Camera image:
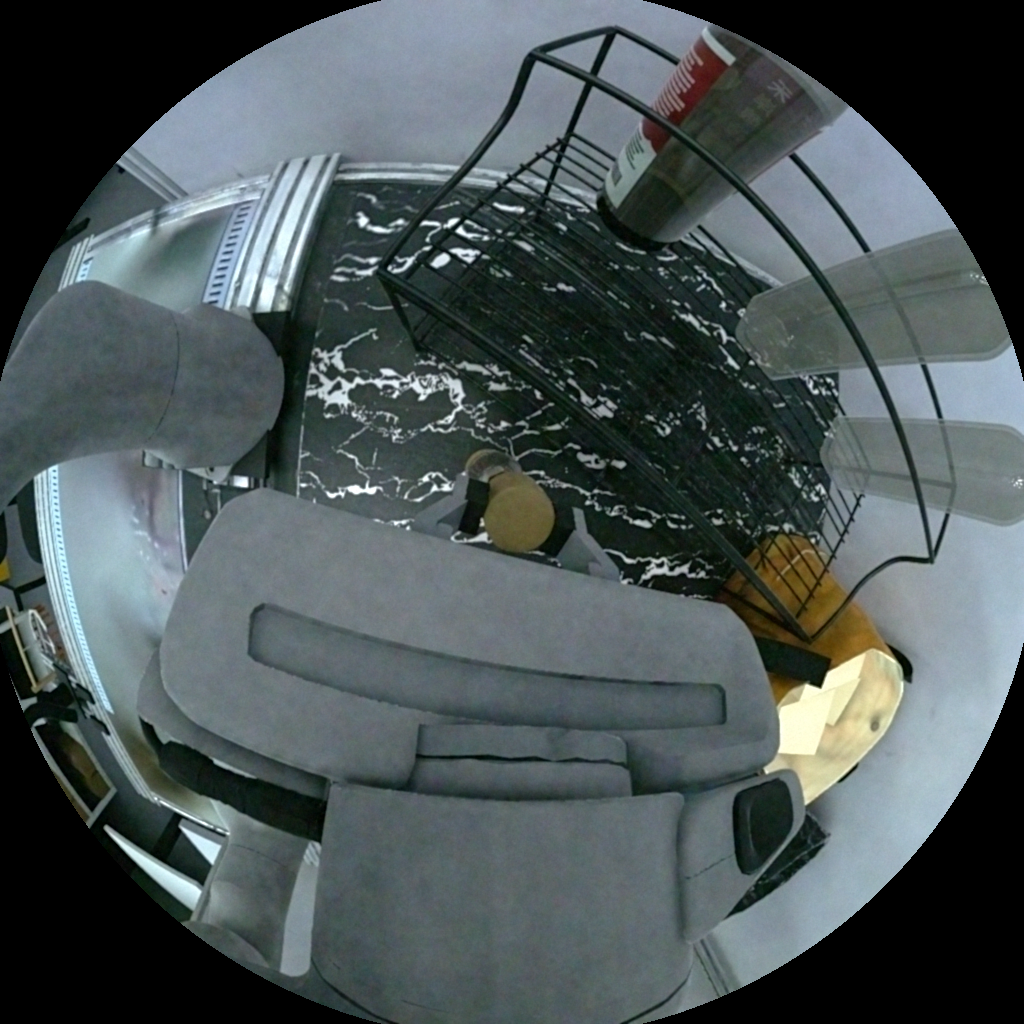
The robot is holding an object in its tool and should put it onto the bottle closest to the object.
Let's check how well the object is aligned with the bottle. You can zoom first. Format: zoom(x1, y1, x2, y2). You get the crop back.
zoom(430, 430, 550, 550)
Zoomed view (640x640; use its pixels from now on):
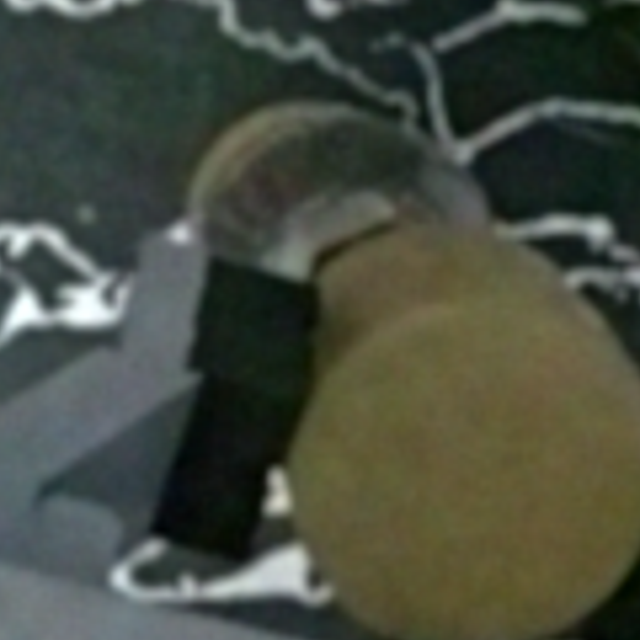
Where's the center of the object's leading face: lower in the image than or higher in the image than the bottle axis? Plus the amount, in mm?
lower, 2.3 mm
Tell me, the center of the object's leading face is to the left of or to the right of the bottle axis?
right
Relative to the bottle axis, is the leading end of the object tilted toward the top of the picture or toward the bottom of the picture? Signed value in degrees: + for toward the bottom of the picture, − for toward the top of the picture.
-7
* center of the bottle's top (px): (388, 323)
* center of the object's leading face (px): (436, 385)
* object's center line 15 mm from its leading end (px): (460, 437)
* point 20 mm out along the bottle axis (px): (409, 350)
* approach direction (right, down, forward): [-0.12, -0.18, 0.98]
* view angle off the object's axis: 18 deg
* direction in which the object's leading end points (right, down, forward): [-0.13, -0.30, 0.95]
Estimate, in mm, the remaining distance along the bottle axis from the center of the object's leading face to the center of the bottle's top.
Hard to tell when looking along the axis: probably 15 to 35 mm. A side view would settle it.
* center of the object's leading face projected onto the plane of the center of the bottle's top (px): (405, 345)
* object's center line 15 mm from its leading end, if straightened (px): (459, 415)
